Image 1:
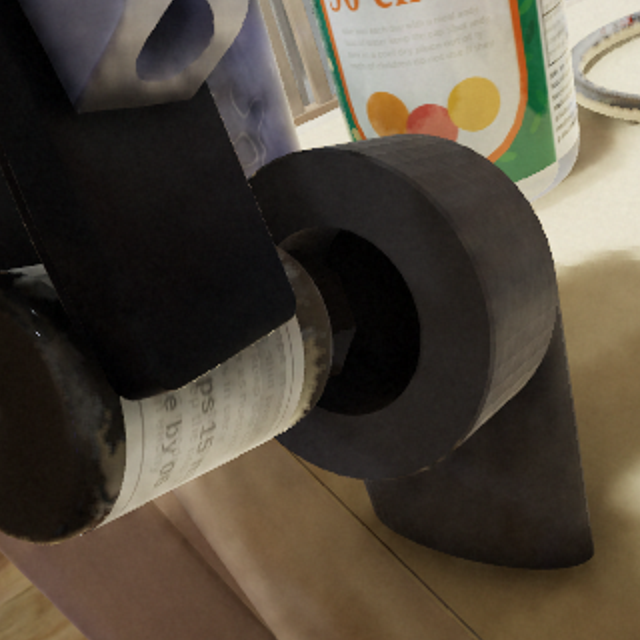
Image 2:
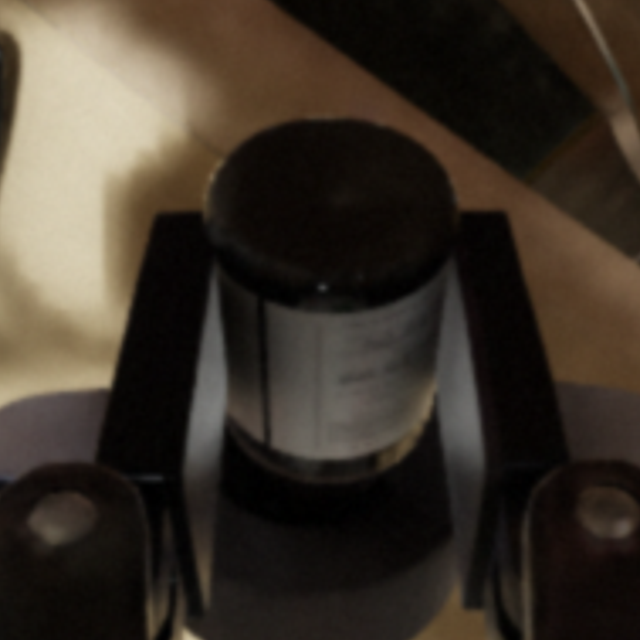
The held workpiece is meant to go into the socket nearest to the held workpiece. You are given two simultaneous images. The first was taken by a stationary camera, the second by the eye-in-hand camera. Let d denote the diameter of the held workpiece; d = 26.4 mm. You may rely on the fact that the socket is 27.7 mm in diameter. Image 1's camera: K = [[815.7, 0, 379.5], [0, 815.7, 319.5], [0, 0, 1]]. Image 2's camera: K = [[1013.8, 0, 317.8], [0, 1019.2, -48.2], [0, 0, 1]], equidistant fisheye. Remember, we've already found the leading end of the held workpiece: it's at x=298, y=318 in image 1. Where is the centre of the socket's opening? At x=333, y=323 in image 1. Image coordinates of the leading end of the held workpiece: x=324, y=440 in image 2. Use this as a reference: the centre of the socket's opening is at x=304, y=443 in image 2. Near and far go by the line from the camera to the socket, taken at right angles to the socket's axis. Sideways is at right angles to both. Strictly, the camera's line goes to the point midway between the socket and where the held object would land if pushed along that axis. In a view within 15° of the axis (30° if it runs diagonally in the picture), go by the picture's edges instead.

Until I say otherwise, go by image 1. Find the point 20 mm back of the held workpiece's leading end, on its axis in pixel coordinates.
x=196, y=352
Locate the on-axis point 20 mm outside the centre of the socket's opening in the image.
x=242, y=368
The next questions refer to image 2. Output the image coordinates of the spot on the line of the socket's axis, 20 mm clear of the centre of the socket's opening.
x=305, y=347
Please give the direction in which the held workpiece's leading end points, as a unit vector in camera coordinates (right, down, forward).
[-0.01, 0.87, 0.49]
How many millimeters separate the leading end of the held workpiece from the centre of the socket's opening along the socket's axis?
4 mm
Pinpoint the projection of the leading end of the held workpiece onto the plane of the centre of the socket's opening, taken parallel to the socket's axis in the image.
x=324, y=456
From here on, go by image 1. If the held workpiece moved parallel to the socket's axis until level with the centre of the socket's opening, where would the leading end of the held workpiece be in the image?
x=314, y=311
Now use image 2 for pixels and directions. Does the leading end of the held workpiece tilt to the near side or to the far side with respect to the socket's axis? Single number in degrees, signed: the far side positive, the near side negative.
4
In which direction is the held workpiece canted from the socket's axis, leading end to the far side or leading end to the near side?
Far side
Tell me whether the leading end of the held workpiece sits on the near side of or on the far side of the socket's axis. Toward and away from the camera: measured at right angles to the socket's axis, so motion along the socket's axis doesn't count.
Near side
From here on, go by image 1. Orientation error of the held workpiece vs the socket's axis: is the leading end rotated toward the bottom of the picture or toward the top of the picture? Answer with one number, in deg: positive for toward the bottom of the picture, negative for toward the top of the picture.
4
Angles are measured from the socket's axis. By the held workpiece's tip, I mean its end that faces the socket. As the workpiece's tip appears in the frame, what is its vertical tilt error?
Tip tilted down
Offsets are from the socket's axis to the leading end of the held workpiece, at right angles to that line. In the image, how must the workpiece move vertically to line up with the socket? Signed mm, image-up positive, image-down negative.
-3 mm
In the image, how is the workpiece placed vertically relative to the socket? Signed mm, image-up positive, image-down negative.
+3 mm
